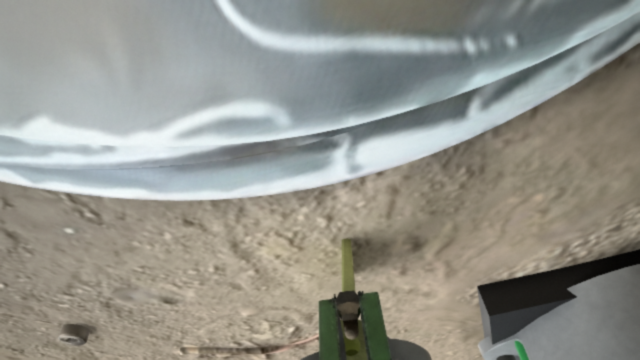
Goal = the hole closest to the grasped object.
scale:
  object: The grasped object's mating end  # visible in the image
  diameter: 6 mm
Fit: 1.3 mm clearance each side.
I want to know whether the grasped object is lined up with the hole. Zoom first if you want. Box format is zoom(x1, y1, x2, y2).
zoom(310, 260, 410, 360)
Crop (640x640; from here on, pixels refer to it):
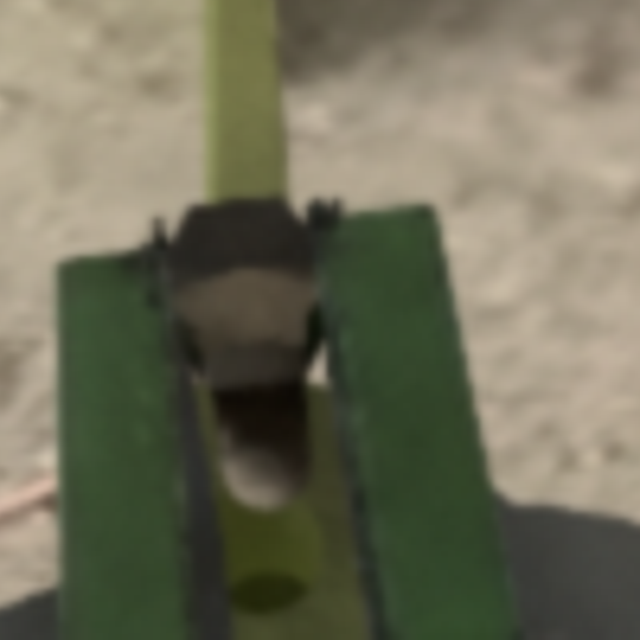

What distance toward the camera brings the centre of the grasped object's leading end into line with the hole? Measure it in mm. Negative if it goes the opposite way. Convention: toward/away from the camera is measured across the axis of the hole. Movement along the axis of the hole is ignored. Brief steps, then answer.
Leading end at [267, 469], hole at [257, 548]
Gap along the axis ≈ 2.5 mm
Pushed straight in, it lands at [269, 484]
Its miss has a component of 61.2 px away from the camera
Scale that way ≈ 15.03 px/mm
Offset = 61.2 / 15.03 = 4.1 mm
So: +4.1

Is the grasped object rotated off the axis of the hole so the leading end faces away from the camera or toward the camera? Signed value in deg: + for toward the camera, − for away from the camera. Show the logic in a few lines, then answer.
Leading end at [267, 469]
20 mm back along its center line: [249, 312]
If it were straight, that would be at [248, 329]
The difference has a component of 17.1 px away from the camera
At about 15.5 px/mm, that's 17.1 / 15.5 = 1.1 mm
Its tail end leans asin(1.1 / 20) = 3° that way, so its leading end points toward the camera
So: +3
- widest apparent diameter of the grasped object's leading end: 90 px
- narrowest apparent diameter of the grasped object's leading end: 86 px
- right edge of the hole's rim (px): [322, 539]
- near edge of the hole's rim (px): [266, 614]
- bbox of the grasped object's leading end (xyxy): [222, 426, 312, 513]
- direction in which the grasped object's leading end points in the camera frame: [0.11, 0.74, 0.66]
